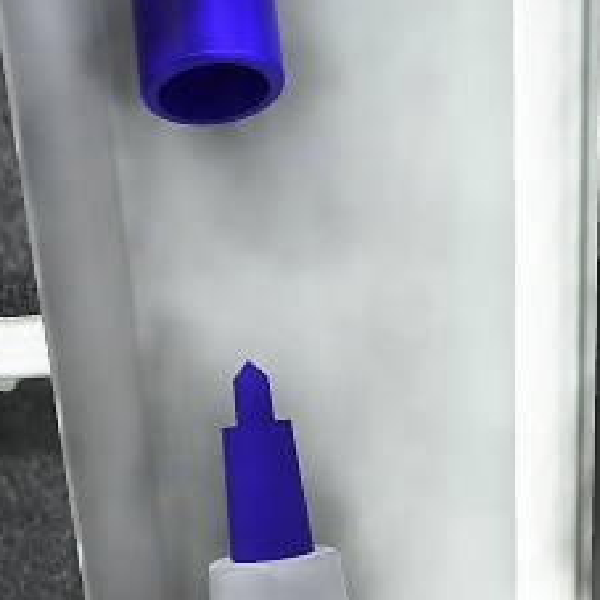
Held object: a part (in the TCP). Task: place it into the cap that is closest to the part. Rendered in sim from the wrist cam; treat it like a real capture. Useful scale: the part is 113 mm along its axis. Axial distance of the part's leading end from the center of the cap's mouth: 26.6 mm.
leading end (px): (247, 359)
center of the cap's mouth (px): (213, 93)
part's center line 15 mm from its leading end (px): (265, 495)
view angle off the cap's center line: 67°
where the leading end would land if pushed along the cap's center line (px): (215, 84)
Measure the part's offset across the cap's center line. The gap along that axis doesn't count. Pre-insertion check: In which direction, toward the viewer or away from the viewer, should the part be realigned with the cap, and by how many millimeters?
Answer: Away from the viewer, 1.9 mm
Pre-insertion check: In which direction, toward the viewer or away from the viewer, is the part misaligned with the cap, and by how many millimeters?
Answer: Toward the viewer, 1.9 mm
